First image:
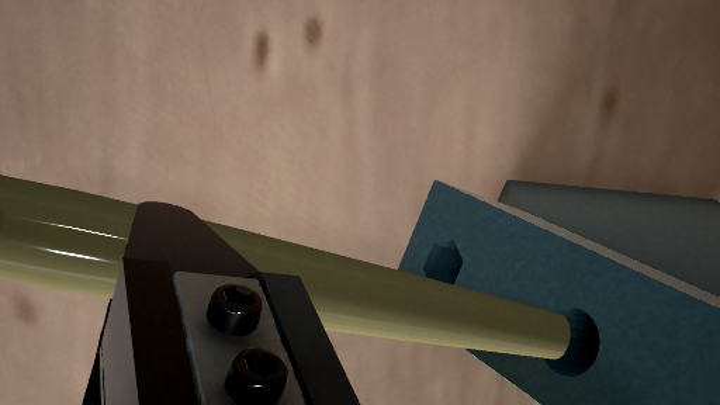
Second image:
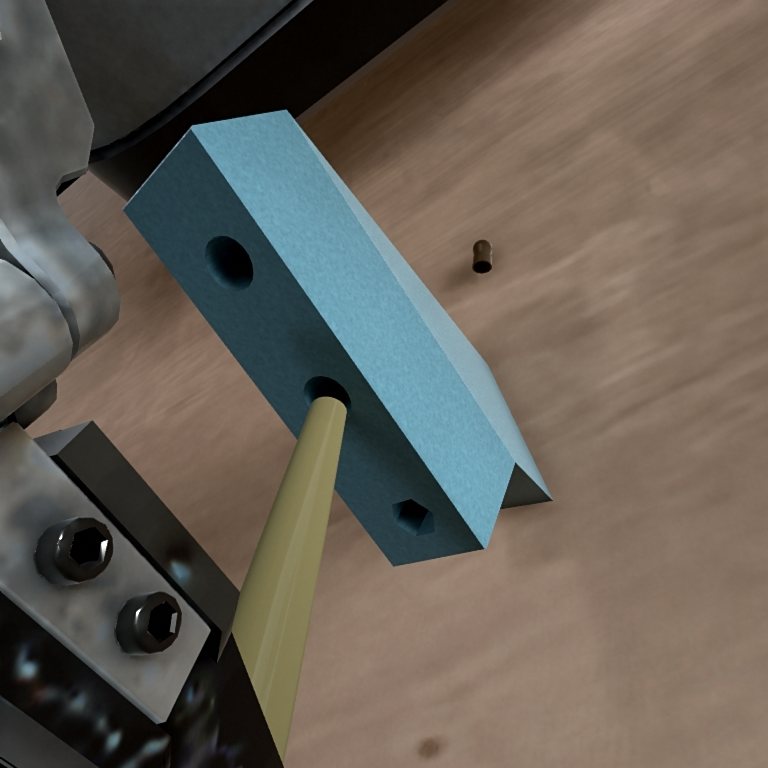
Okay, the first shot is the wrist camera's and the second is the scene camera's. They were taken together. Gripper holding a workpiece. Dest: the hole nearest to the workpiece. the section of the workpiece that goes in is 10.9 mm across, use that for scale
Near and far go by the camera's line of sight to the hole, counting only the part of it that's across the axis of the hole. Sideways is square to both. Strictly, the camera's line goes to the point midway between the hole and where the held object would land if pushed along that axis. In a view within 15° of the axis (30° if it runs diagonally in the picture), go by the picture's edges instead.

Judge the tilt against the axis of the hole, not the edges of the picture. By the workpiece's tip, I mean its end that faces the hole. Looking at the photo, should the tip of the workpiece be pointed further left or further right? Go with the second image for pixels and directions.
It should be pointed further right.
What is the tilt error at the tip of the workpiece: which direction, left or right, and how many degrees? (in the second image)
Left, 19°
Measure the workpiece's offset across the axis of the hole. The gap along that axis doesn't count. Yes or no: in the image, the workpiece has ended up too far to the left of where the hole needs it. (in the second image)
No
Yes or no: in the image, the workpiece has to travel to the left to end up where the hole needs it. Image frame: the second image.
Yes
